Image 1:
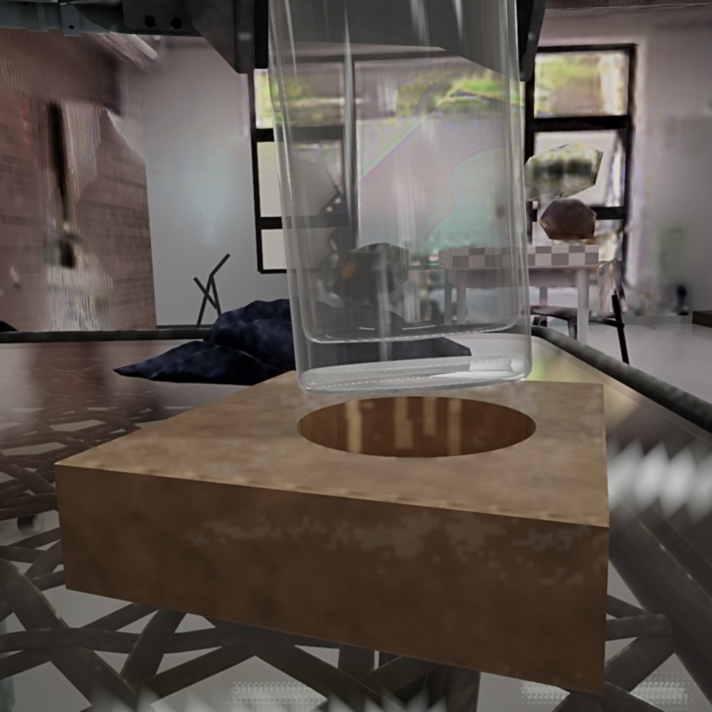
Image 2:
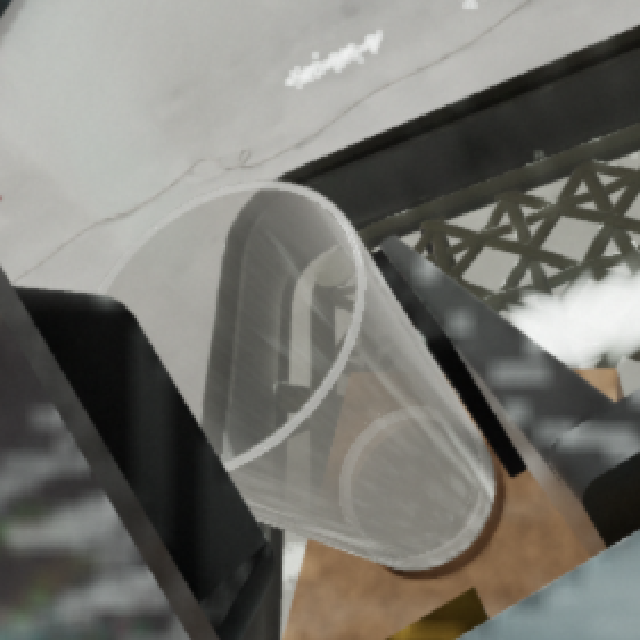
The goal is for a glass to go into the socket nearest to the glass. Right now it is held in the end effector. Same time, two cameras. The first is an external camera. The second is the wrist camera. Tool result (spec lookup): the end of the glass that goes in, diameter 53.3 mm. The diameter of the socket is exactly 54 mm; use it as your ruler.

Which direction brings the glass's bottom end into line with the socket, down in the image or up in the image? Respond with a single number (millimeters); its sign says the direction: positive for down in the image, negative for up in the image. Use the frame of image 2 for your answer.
0.1
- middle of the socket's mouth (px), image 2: [425, 494]
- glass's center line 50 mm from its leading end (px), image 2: [359, 438]
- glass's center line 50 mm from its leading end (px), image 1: [398, 164]
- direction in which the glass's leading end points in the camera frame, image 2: [0.36, 0.47, 0.80]
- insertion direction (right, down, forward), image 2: [0.42, 0.56, 0.71]
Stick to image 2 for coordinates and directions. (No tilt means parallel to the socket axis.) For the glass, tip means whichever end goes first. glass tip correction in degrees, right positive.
3.6
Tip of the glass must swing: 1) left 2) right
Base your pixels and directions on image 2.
2
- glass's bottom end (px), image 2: [415, 484]
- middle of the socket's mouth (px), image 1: [414, 421]
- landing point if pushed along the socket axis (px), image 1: [414, 421]
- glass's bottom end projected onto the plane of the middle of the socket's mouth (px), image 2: [425, 493]
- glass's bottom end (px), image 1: [413, 384]
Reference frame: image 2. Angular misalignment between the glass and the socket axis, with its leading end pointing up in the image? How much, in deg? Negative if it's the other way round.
7.3
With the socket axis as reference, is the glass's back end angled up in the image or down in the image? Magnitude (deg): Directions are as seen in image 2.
down, 7.3°
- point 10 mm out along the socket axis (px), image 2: [414, 483]
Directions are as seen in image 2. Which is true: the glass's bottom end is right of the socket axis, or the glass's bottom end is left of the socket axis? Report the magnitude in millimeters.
0.0 mm
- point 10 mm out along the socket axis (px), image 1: [413, 378]
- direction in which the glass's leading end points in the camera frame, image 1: [0.07, 1.00, 0.02]
